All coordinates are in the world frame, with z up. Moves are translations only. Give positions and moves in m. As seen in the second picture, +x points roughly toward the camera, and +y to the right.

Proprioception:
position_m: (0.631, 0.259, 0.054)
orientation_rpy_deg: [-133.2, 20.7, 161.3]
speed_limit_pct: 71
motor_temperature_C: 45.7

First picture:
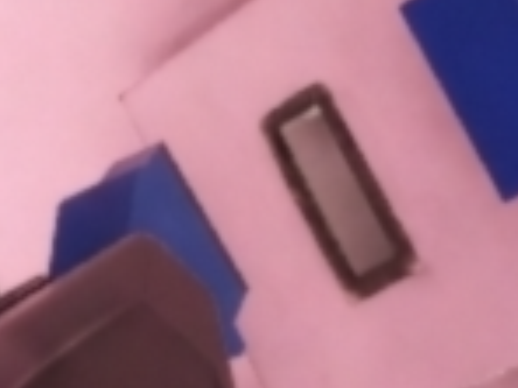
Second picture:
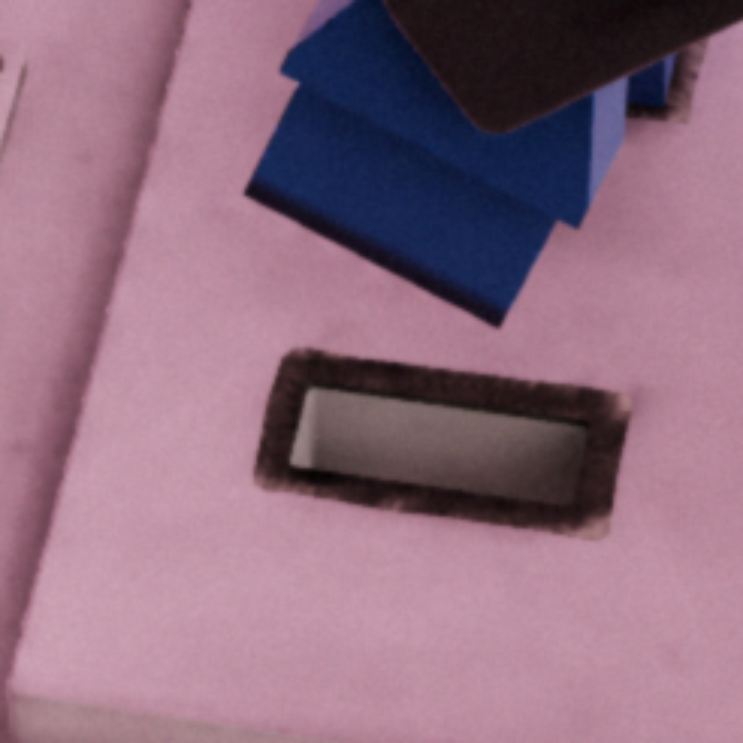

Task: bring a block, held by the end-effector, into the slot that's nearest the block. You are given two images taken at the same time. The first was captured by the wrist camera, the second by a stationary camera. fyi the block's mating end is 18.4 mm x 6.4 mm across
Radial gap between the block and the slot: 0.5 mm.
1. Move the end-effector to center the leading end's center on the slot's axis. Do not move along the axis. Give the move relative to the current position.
(-0.001, 0.003, 0.000)
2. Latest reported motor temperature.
45.7 C
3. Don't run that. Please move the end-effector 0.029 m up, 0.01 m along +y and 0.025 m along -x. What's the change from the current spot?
(-0.025, 0.010, 0.029)
